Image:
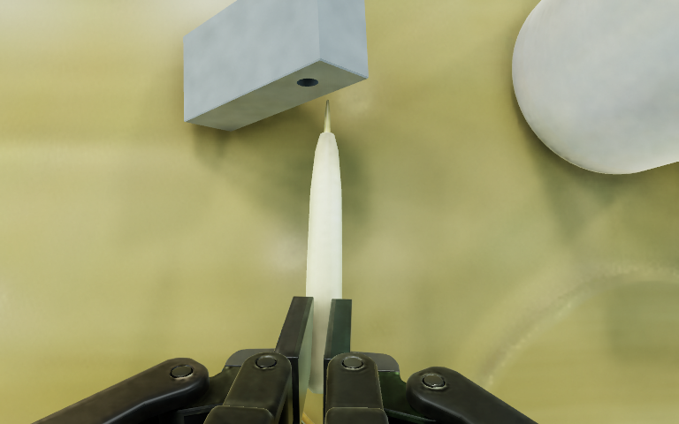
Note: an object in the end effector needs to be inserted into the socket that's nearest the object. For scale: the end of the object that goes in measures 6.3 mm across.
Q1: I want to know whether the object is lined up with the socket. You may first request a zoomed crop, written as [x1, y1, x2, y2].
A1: [270, 50, 410, 190]
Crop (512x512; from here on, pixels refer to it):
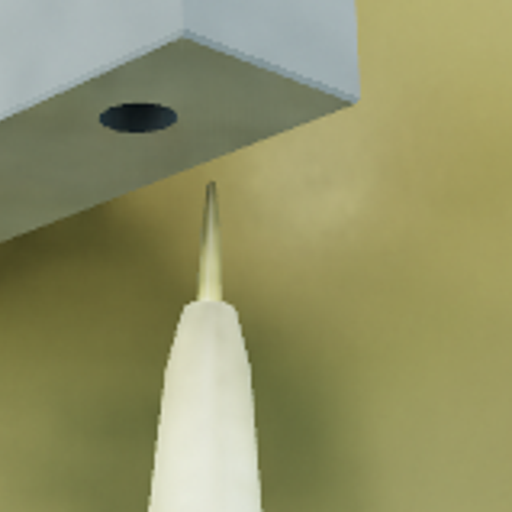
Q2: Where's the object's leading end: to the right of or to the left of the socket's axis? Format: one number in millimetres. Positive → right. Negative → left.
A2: 7.3
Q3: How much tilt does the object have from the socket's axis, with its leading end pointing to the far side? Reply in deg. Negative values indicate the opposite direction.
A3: 10
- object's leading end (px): (211, 182)
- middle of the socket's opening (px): (138, 118)
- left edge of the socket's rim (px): (98, 119)
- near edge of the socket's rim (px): (137, 102)
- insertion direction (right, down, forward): [-0.04, -0.99, 0.12]
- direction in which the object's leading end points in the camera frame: [0.01, -0.96, 0.30]
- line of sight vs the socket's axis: 68 degrees
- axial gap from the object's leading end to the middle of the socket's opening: 7.1 mm
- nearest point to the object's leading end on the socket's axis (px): (140, 184)
